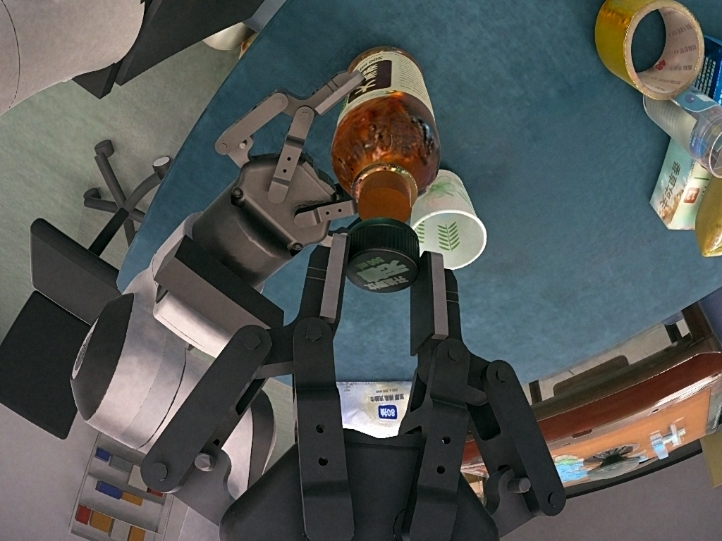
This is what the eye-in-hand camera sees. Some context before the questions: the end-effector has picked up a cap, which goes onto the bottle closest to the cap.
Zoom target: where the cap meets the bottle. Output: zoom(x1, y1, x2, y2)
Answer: zoom(320, 190, 480, 350)
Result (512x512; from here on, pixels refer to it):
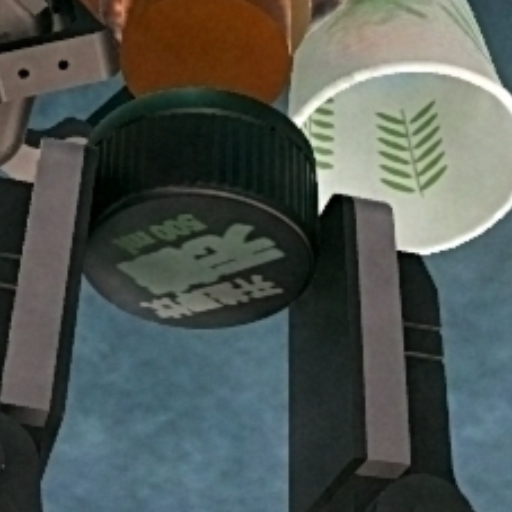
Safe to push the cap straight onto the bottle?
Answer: Not yet. Tilt the cap's tail end 8° nearer to the camera, pivoting on its leading end. Then push it straight on.
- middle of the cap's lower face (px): (199, 168)
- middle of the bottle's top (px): (204, 63)
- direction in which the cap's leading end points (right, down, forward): [0.07, -0.80, 0.59]
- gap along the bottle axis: 23.0 mm
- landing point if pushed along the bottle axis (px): (206, 63)
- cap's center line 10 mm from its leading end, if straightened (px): (196, 220)
